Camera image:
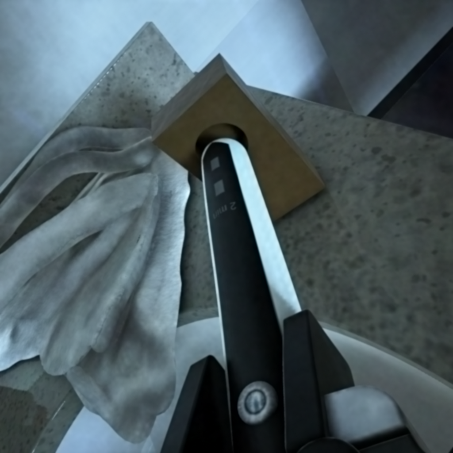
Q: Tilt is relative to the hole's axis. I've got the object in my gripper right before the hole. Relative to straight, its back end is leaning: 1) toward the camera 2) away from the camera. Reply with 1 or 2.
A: 1
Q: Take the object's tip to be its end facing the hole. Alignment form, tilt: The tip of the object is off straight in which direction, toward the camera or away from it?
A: The tip is off straight by 5° away from the camera.
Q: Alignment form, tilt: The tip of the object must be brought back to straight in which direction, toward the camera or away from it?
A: The tip must be brought back 5° toward the camera.
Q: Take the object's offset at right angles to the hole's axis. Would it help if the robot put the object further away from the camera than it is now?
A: No
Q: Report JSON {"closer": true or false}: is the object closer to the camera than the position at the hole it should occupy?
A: {"closer": false}
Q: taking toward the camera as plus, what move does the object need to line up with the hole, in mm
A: +1.6 mm
